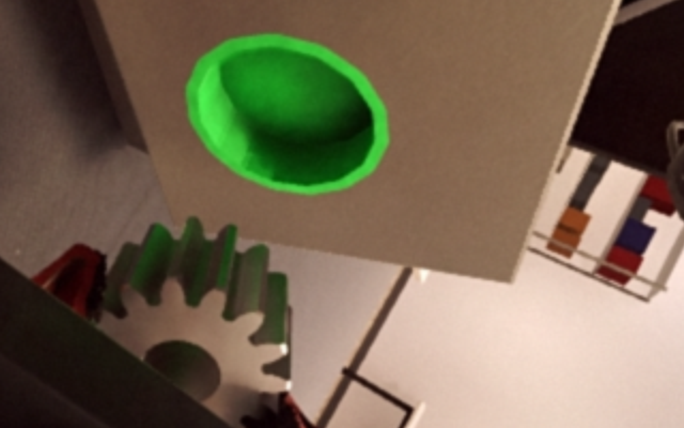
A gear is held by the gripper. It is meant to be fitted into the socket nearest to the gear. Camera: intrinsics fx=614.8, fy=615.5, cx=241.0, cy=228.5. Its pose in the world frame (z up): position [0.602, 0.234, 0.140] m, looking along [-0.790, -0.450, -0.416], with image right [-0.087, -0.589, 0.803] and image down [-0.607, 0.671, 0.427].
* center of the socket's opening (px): (283, 123)
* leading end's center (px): (198, 299)
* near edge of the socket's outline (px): (311, 54)
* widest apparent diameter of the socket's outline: 182 px
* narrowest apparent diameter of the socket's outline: 131 px
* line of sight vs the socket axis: 45.5°
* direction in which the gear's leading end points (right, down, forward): [0.08, -0.46, 0.89]
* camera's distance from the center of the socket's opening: 15.0 cm
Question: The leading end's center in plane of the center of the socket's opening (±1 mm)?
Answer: no
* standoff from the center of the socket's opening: 41 mm
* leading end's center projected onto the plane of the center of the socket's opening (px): (250, 169)
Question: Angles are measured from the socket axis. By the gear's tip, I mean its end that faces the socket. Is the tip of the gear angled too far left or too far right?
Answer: Too far left
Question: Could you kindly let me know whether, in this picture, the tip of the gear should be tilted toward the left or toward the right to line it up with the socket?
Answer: The tip should be tilted toward the right.
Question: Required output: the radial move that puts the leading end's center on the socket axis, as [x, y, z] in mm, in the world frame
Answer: [18.2, -3.1, 9.1]
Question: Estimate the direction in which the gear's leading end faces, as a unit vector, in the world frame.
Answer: [-0.43, -0.75, -0.50]
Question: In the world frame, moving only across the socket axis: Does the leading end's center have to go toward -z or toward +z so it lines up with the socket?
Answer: +z
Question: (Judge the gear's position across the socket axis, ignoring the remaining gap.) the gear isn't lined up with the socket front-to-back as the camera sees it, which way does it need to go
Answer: forward, toward the camera
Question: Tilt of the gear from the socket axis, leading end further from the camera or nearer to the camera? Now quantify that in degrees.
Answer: further, 28.8°
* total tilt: 29.2°
